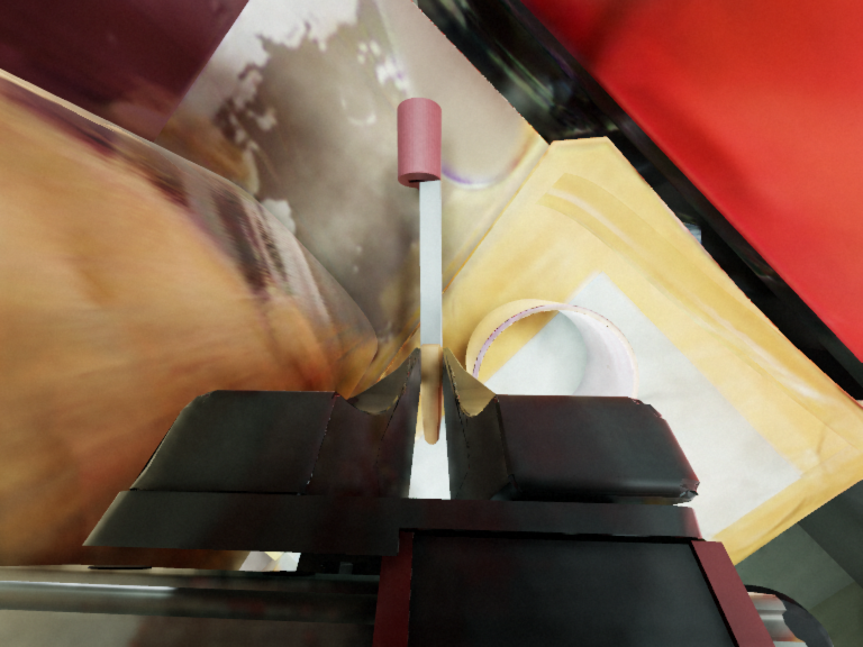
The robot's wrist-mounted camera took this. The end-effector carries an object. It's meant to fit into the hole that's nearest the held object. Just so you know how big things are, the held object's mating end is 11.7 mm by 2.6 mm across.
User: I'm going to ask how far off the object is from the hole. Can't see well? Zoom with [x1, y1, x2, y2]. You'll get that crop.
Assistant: [350, 150, 470, 270]
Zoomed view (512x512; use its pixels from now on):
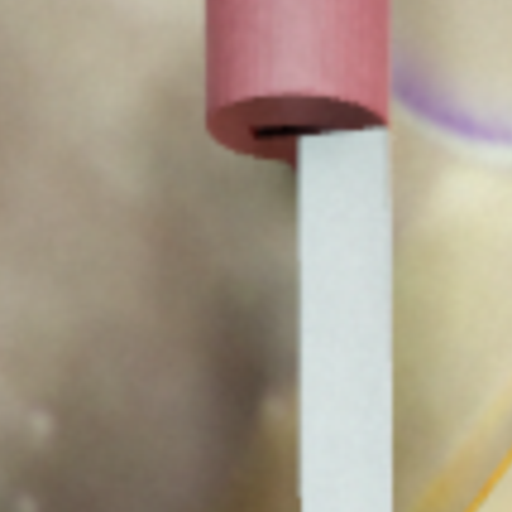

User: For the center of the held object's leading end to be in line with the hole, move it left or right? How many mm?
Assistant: Left, 6.2 mm

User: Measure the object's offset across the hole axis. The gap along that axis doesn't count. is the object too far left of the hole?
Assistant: no

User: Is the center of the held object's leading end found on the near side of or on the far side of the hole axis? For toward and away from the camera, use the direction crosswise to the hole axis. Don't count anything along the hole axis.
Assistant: Near side

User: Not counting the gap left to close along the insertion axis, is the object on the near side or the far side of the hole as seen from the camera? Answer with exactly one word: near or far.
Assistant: near

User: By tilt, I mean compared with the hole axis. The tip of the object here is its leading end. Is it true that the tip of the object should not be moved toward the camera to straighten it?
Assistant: No

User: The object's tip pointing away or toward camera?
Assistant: away

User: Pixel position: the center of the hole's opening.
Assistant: (297, 130)

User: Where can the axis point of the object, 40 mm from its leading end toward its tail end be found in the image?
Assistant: (345, 445)

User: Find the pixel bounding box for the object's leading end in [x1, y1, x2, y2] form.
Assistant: [298, 125, 390, 145]

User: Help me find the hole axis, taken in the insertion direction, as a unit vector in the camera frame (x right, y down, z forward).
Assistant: [0.01, -0.99, -0.14]

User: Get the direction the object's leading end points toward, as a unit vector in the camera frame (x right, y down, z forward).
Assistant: [0.00, -1.00, 0.03]

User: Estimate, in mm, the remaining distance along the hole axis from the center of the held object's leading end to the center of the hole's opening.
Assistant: 2.2 mm

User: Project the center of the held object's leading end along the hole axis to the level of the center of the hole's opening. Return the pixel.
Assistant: (344, 117)

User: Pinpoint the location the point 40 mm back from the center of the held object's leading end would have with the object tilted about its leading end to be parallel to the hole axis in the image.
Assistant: (342, 455)
